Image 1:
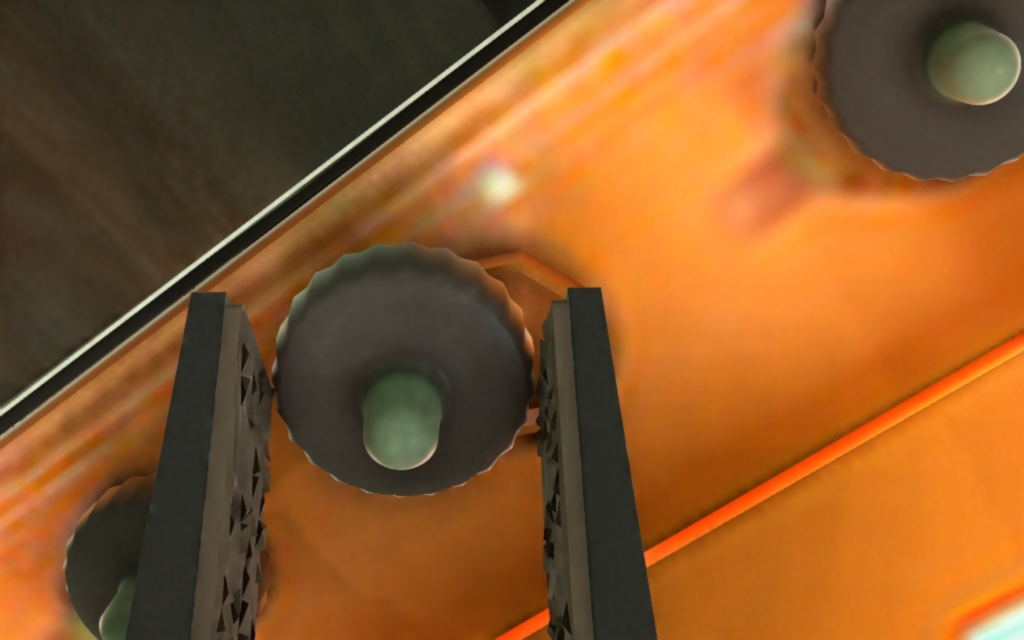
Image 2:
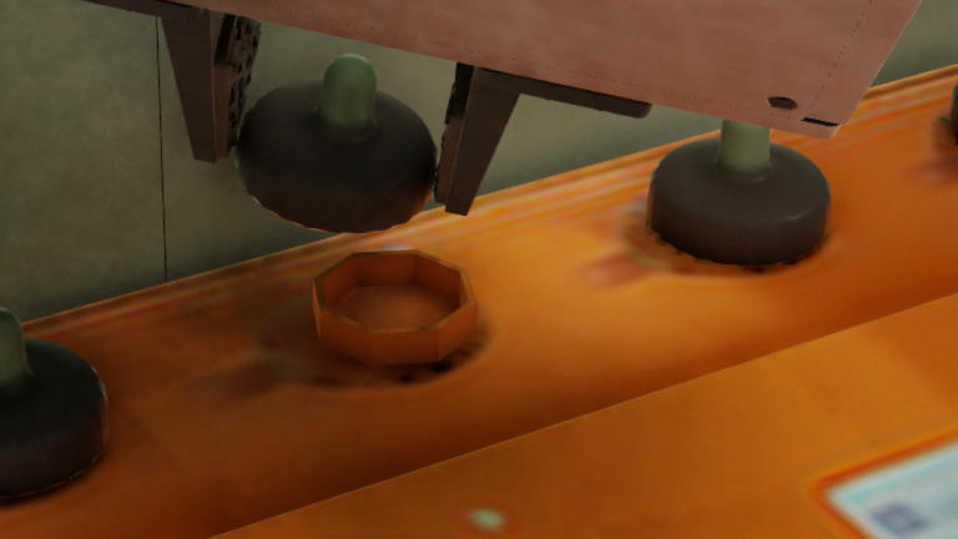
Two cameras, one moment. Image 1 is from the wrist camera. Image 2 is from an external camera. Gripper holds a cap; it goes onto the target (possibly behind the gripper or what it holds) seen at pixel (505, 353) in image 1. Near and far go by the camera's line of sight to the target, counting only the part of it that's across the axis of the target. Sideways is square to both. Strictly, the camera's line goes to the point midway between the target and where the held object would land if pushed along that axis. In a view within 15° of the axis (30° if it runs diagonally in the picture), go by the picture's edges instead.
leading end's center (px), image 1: (406, 358)
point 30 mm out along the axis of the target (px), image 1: (481, 434)
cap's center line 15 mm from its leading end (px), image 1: (402, 410)
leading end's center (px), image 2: (333, 177)
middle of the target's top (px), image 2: (394, 290)
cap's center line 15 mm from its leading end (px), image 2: (345, 108)
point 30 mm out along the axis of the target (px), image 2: (396, 143)
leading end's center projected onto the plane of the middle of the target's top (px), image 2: (332, 268)
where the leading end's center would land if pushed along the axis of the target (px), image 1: (429, 315)

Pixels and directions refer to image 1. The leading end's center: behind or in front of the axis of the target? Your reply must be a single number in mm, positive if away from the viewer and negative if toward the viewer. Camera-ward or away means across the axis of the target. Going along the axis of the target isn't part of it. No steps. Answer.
-1.2

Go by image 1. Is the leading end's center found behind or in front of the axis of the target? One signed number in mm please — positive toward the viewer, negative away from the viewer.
1.2

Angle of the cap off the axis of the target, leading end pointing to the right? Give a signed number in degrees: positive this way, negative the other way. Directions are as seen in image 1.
-10
